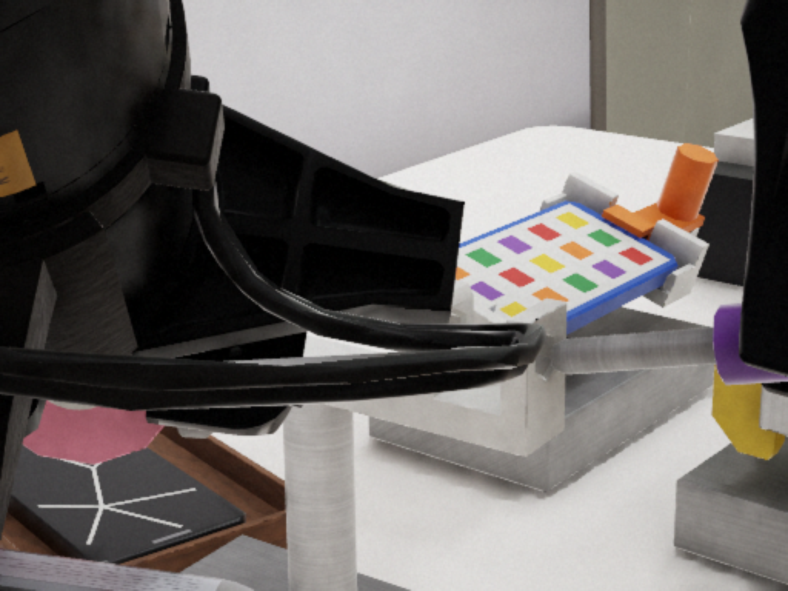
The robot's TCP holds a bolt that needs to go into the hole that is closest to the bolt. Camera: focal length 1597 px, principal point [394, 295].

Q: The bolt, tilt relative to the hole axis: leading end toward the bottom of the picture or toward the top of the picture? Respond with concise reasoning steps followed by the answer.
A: Leading end at [554, 357]
30 mm back along its center line: [685, 347]
If it were straight, that would be at [676, 384]
The difference has a component of 38.2 px toward the top of the picture
At about 4.64 px/mm, that's 38.2 / 4.64 = 8.2 mm
Its tail end leans asin(8.2 / 30) = 16° that way, so its leading end points toward the bottom of the picture
Answer: Down
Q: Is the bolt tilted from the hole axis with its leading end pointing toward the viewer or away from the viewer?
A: Toward
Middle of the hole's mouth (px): [547, 354]
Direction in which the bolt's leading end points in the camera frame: [-0.91, 0.09, 0.41]
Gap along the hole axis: 1.9 mm
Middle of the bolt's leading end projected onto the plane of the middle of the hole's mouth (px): [546, 356]
